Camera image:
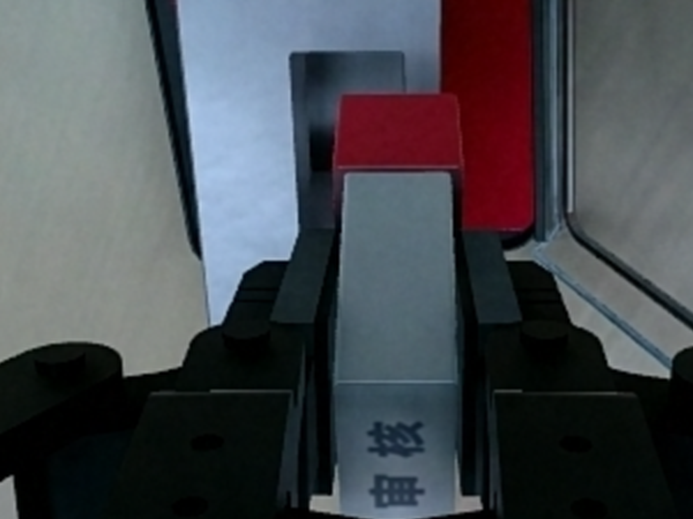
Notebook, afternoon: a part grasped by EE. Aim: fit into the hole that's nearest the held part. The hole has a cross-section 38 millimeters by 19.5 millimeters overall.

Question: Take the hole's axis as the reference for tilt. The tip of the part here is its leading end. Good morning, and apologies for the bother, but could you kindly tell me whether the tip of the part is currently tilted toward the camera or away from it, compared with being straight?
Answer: Toward
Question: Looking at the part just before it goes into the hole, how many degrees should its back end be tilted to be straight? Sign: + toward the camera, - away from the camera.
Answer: +6°
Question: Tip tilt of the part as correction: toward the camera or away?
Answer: As correction, the tip should be tilted 6° away from the camera.
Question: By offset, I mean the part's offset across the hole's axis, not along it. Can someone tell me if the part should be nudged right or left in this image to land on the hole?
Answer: It should be nudged left.
